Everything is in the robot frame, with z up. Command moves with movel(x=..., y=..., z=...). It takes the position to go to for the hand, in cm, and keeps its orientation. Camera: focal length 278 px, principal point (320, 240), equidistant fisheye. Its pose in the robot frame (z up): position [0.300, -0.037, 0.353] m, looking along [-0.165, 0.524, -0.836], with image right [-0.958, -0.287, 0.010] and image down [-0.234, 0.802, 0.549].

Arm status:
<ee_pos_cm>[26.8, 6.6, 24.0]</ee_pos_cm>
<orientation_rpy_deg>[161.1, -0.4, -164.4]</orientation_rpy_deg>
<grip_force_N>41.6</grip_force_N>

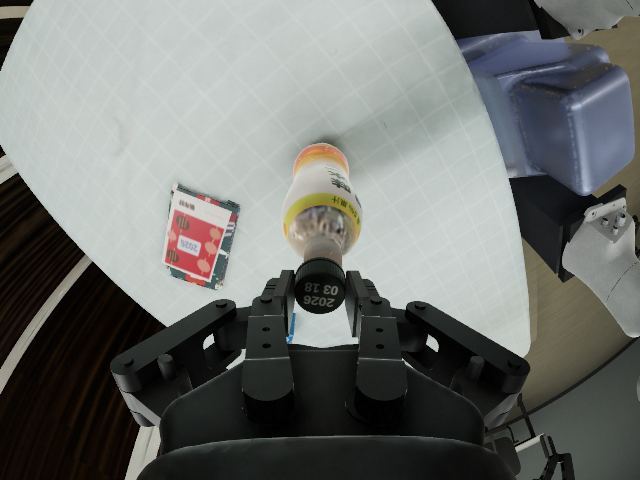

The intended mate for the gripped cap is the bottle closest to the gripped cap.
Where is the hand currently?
[26.8, 6.6, 24.0]
